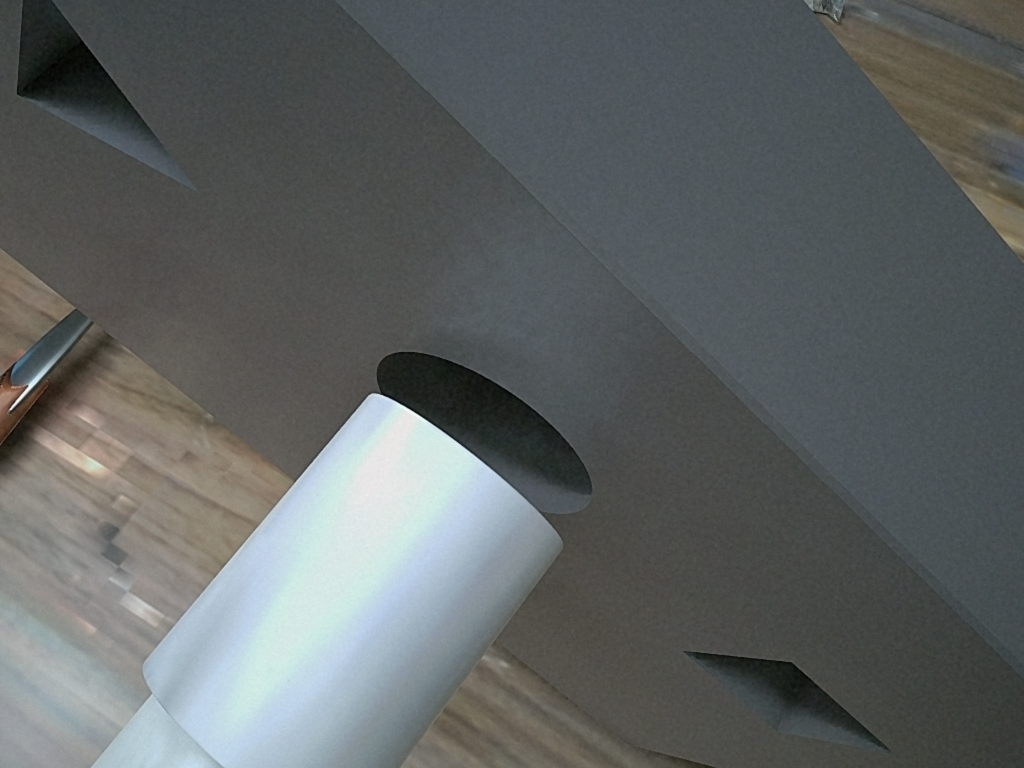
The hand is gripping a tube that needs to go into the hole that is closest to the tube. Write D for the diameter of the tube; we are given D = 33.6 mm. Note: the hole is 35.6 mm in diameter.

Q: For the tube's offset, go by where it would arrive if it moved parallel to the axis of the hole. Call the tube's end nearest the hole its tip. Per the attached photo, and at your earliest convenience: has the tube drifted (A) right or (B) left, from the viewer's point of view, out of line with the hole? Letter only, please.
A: A
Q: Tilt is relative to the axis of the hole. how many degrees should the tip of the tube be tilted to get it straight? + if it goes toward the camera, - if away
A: -12°
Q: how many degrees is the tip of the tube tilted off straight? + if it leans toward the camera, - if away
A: +12°
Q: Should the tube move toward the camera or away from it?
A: away
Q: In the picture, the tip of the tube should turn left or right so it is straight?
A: left
